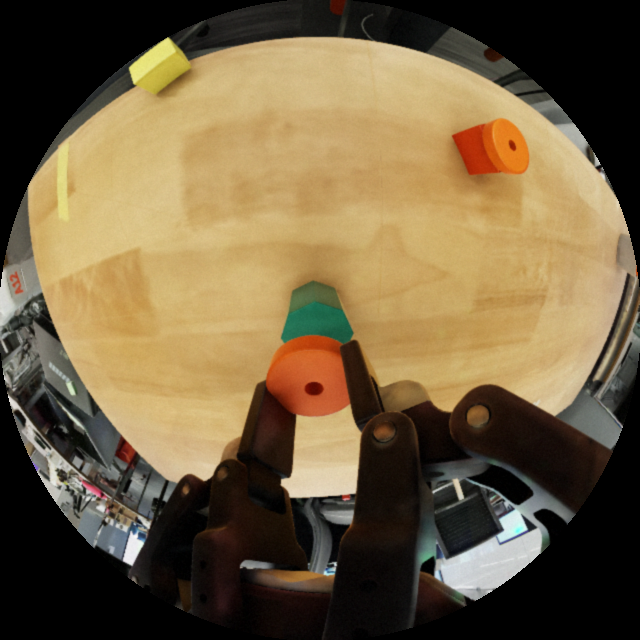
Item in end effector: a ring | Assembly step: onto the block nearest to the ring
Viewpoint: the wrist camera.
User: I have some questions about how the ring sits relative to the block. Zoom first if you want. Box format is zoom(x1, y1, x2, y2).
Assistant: zoom(240, 280, 390, 430)
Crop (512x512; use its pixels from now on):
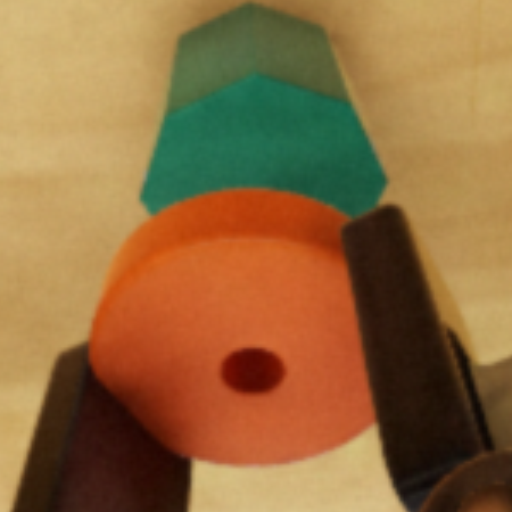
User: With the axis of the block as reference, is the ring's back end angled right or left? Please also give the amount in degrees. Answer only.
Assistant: left, 1.8°
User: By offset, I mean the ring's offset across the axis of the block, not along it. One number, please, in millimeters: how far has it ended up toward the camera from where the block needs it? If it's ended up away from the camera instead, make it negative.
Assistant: +1.2 mm
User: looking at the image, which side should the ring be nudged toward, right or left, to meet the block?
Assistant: right
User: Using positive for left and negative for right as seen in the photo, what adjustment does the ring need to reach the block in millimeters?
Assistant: -2.8 mm
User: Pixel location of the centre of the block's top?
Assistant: (263, 192)
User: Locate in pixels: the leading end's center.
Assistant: (250, 314)
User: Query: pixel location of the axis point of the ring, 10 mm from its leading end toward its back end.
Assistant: (250, 370)
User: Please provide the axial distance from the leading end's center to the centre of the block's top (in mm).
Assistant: 30.9 mm
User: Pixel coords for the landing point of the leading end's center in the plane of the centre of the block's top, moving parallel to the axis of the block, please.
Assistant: (244, 187)
